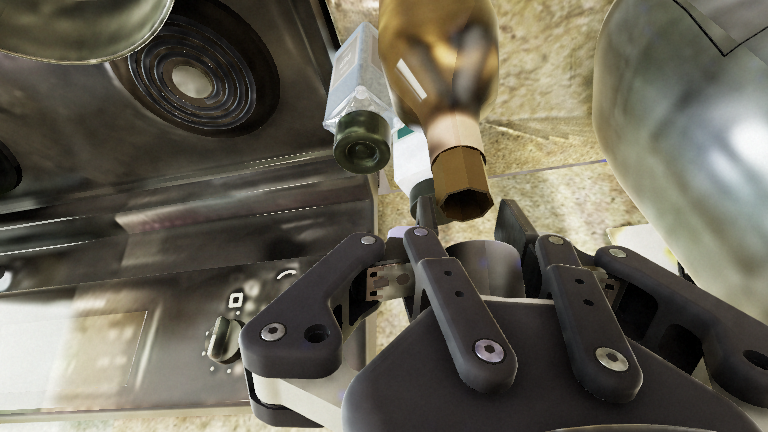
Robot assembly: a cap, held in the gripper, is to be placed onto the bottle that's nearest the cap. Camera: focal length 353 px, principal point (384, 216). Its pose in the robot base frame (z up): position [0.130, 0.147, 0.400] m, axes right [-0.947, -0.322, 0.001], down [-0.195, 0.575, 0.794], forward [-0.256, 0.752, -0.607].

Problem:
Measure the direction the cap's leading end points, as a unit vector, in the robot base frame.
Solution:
[-0.03, -0.12, -0.99]
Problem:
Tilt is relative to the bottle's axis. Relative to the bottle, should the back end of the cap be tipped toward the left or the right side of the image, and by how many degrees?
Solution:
Toward the right side, 5 degrees
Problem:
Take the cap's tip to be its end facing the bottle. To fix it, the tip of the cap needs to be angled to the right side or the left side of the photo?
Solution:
It needs to be angled to the left side.
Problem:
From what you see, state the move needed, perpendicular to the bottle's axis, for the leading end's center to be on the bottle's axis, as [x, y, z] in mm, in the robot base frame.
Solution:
[-1.5, 3.9, 0.0]
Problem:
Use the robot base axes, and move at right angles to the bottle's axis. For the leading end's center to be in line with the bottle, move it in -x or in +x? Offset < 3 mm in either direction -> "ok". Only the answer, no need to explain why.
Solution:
ok
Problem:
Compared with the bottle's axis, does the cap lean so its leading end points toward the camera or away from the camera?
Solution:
toward
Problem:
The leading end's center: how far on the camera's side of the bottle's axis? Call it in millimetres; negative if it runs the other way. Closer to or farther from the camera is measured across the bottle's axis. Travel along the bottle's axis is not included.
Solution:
4
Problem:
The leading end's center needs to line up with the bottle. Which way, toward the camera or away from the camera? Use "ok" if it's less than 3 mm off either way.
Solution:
away
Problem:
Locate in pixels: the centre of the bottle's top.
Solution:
(465, 205)
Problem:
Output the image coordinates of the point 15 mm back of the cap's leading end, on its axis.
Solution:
(480, 293)
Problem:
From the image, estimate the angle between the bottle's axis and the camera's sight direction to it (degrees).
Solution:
52°
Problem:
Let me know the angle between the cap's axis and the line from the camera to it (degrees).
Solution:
65°
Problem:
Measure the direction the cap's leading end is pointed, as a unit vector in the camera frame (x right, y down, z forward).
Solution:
[0.06, -0.85, 0.52]
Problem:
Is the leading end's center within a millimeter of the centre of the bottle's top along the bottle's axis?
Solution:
no
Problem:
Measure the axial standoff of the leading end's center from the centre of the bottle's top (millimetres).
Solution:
29 mm
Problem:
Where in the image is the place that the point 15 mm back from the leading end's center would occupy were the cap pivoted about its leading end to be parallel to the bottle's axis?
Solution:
(484, 291)
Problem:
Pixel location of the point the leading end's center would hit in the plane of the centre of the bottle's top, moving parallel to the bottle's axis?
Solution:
(466, 199)
